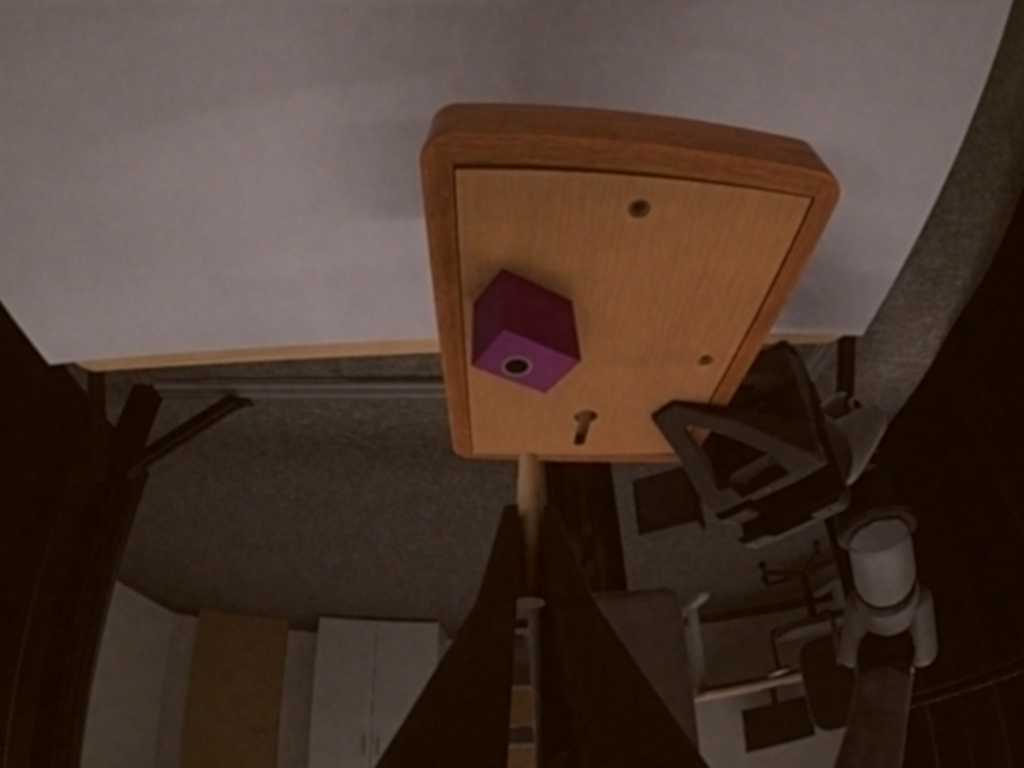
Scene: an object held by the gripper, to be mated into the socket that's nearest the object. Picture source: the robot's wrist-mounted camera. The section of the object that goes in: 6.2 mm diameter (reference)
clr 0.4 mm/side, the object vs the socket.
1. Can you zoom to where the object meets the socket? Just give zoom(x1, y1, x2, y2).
zoom(420, 350, 670, 600)
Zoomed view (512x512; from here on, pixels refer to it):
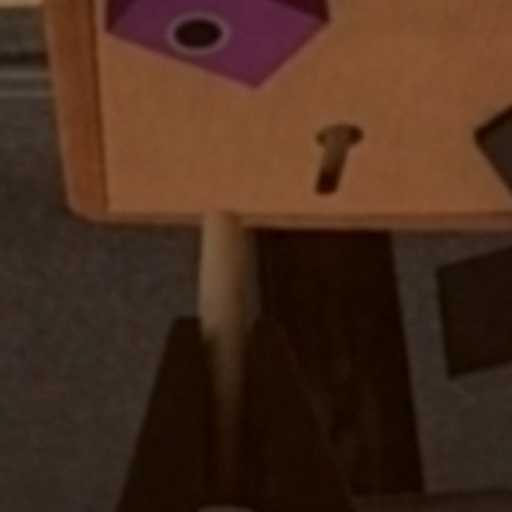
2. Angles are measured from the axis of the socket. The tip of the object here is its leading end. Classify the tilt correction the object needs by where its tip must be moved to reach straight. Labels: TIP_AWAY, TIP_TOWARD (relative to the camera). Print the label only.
TIP_TOWARD
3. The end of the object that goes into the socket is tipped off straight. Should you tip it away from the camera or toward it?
toward
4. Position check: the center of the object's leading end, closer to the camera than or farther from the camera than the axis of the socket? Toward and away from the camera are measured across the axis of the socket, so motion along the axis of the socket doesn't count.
Farther
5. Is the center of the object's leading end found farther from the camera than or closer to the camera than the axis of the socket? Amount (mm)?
6.0 mm farther
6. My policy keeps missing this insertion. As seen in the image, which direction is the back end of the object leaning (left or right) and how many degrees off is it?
Left, 2.7 degrees
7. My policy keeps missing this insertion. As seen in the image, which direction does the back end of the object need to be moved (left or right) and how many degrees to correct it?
Right, 2.7 degrees
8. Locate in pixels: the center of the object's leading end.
(223,220)
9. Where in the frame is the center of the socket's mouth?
(198,34)
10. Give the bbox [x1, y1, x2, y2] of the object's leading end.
[203, 209, 242, 231]
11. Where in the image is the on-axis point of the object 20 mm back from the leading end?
(222,357)
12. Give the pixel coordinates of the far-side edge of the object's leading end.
(223,231)
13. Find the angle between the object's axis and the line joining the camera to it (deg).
55.8
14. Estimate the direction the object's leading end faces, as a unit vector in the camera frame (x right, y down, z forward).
[0.02, -0.74, 0.67]
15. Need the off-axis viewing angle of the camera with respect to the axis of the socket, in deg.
50.3
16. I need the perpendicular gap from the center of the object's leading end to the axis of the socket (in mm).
6.3
